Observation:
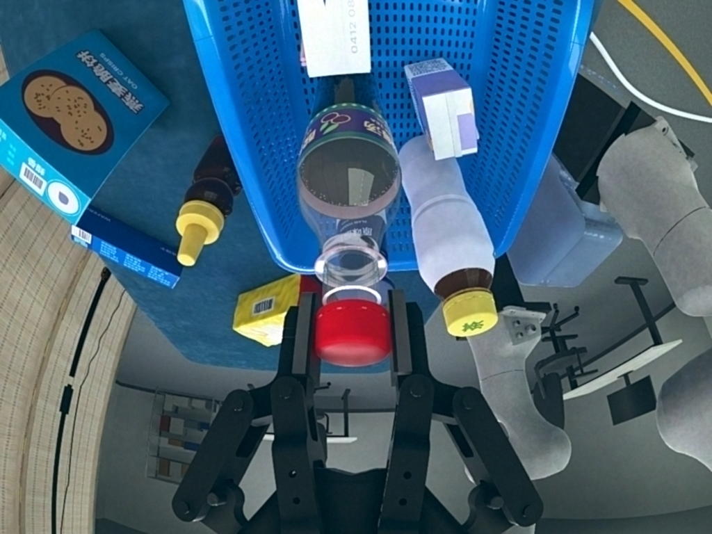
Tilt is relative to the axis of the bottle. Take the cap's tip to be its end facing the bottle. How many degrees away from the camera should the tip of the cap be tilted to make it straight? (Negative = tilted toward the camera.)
-2°

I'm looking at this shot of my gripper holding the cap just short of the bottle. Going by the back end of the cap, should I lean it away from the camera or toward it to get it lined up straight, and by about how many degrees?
Away from the camera, 2°

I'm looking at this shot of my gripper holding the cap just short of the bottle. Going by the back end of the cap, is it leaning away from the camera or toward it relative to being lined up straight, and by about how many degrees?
Toward the camera, 2°

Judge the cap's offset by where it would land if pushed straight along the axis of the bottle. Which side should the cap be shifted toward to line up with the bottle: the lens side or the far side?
the lens side

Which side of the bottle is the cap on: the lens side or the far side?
the far side
